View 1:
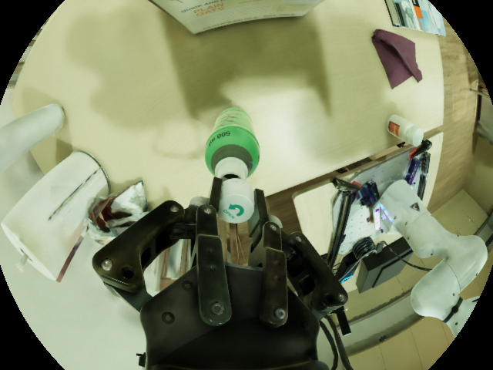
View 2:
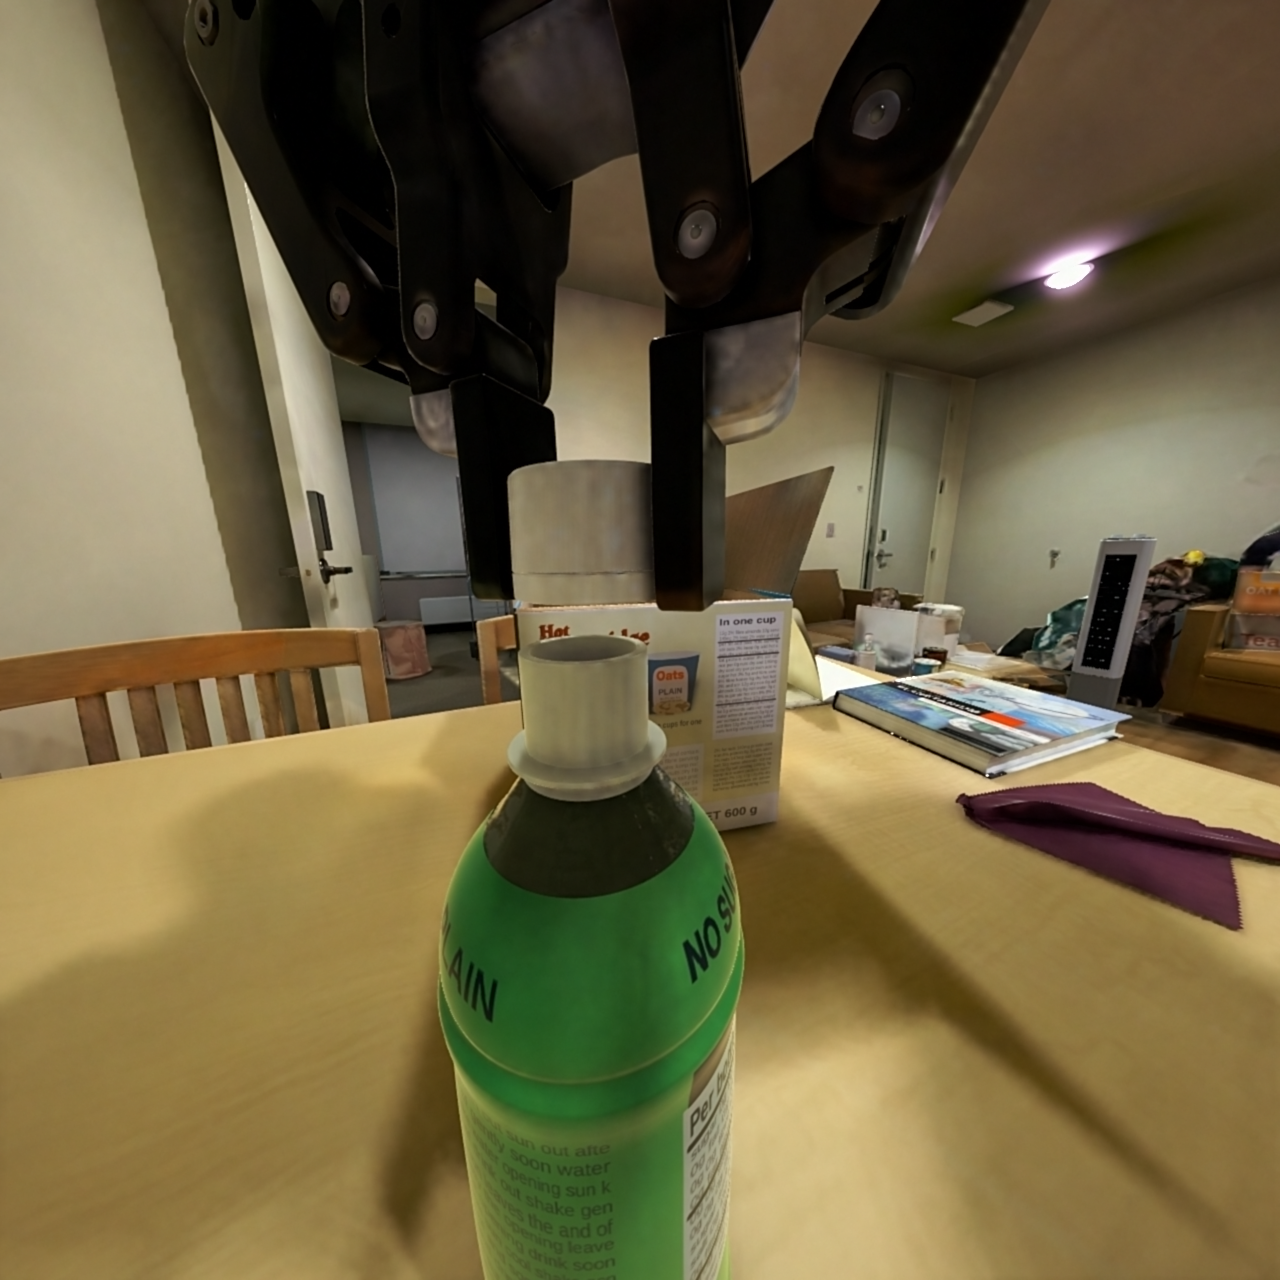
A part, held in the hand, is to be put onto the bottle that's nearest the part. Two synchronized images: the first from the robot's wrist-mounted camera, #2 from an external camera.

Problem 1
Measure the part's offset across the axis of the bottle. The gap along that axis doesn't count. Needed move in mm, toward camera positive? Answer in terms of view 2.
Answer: -3 mm
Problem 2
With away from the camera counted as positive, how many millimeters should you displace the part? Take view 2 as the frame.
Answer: 3 mm
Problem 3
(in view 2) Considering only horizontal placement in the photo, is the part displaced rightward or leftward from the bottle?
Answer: It's displaced rightward.
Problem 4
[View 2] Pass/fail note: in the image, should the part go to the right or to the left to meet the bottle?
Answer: To the left
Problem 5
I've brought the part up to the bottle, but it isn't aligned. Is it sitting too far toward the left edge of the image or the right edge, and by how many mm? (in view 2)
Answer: The right edge, 4 mm
